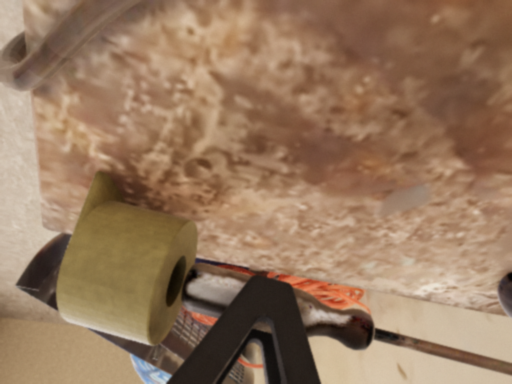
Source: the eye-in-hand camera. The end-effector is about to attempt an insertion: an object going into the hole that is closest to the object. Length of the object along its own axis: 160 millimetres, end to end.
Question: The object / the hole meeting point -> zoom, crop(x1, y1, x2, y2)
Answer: crop(120, 134, 370, 384)
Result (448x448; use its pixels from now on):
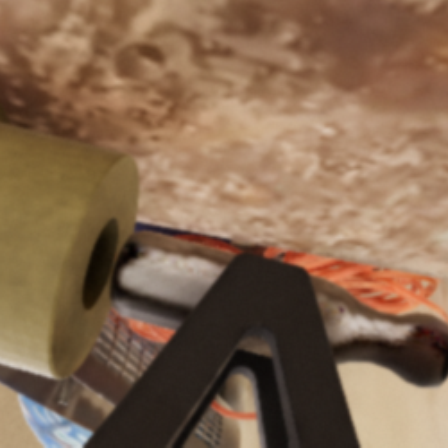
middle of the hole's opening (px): (101, 262)
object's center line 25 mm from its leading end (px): (233, 298)
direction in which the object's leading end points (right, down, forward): [-0.97, -0.23, 0.08]
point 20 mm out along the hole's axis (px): (193, 287)
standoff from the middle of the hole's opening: 3.6 mm
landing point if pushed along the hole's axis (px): (99, 262)
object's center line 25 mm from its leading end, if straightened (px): (233, 298)
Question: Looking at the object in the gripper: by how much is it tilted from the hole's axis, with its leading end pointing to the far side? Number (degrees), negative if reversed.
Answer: -1
